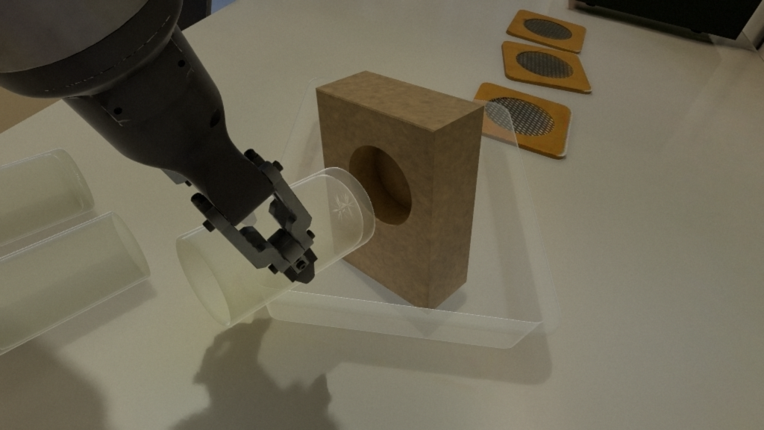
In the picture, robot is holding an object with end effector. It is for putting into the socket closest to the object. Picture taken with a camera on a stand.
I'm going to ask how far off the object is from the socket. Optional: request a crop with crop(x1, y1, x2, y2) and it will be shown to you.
crop(170, 40, 480, 350)
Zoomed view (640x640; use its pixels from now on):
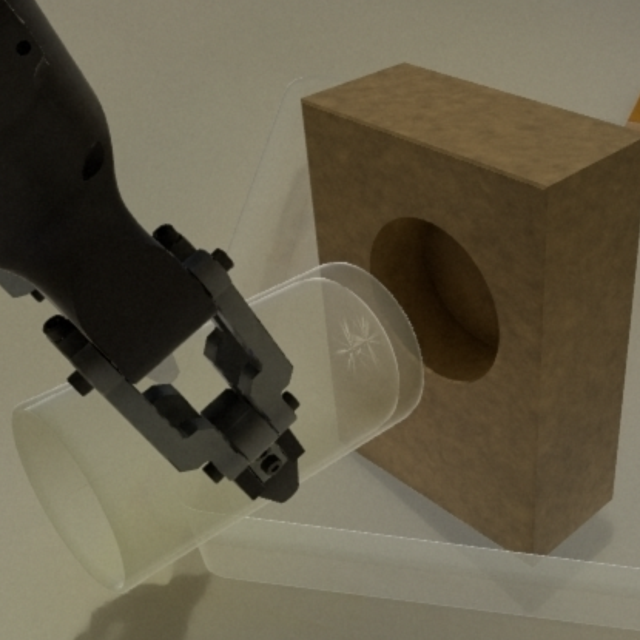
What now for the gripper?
Shift the object 10.3 mm to the near side. Then push it straight in.
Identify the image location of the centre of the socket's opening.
(431, 302)
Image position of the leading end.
(368, 339)
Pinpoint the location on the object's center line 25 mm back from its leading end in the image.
(314, 368)
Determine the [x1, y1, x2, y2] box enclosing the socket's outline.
[369, 217, 499, 383]
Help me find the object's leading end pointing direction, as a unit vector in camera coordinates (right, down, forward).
[0.70, -0.41, 0.58]
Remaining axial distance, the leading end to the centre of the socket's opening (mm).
24.9 mm
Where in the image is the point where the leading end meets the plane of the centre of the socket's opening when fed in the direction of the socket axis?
(417, 311)
